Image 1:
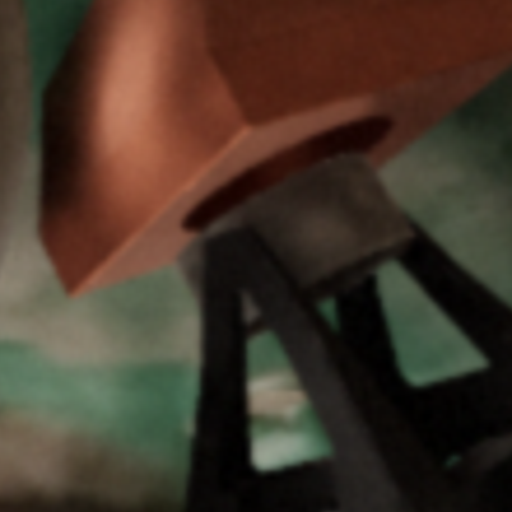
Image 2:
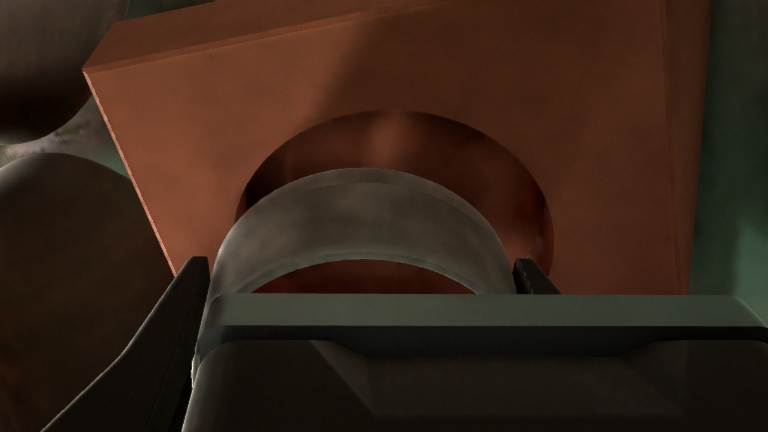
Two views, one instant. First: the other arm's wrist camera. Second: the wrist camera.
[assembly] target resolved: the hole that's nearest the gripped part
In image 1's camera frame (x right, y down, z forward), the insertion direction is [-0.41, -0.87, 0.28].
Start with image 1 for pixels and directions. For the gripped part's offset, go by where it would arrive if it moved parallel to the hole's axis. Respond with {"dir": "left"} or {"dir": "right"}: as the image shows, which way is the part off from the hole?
{"dir": "left"}
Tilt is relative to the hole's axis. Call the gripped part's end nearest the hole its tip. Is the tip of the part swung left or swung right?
It's swung left.
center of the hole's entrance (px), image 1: [287, 176]
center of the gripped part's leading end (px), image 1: [268, 208]
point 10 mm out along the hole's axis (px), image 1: [304, 208]
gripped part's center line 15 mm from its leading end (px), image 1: [297, 257]
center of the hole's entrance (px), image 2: [392, 252]
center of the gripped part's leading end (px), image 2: [362, 295]
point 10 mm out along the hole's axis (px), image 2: [391, 284]
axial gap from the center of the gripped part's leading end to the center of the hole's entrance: 5.7 mm
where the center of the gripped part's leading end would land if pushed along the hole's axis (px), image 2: [364, 276]
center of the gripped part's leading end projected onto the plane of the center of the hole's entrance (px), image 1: [258, 190]
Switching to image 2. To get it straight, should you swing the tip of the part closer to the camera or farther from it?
closer
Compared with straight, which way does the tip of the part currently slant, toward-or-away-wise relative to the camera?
Away from the camera
